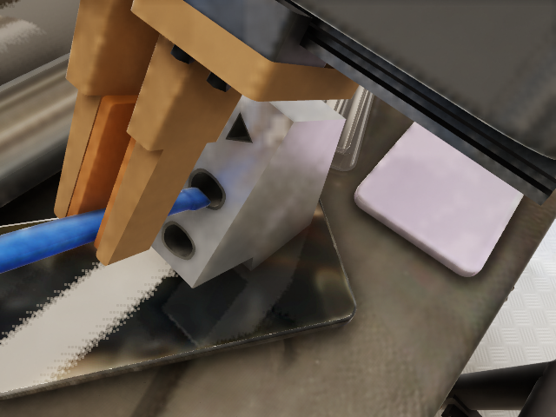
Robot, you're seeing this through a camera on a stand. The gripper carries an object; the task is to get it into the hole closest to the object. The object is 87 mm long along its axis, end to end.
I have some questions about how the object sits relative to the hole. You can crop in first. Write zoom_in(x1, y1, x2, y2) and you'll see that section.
zoom_in(150, 120, 250, 220)
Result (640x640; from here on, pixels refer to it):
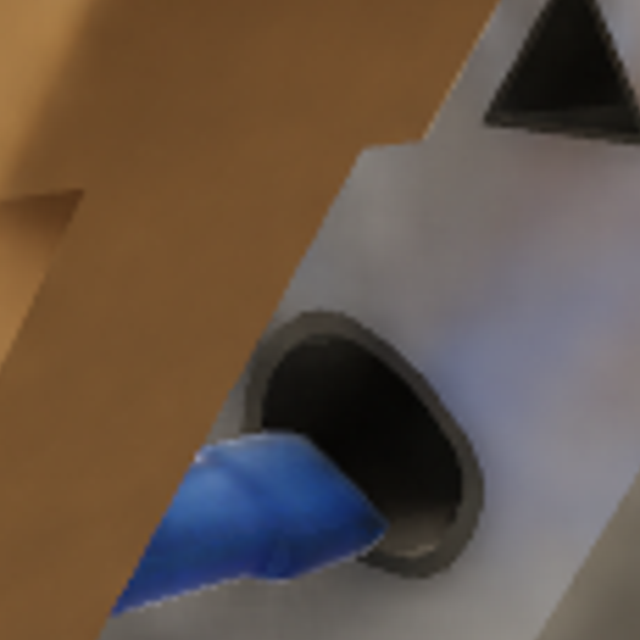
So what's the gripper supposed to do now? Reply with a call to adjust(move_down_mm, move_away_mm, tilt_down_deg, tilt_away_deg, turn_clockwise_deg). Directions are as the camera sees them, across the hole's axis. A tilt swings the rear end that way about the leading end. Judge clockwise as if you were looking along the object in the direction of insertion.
adjust(-1.4, -1.1, -1, -2, 0)
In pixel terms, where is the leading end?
(345, 483)
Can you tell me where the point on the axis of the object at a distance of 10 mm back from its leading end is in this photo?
(211, 521)
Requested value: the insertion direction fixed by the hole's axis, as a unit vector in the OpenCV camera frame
[0.48, -0.19, 0.85]
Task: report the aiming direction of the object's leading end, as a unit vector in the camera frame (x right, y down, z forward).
[0.50, -0.21, 0.84]
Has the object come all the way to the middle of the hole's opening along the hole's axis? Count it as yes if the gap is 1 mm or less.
Yes
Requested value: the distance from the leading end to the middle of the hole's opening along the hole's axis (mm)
0.4 mm
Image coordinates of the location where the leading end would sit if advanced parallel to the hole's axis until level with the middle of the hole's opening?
(350, 482)
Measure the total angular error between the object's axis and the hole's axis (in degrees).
1.8°
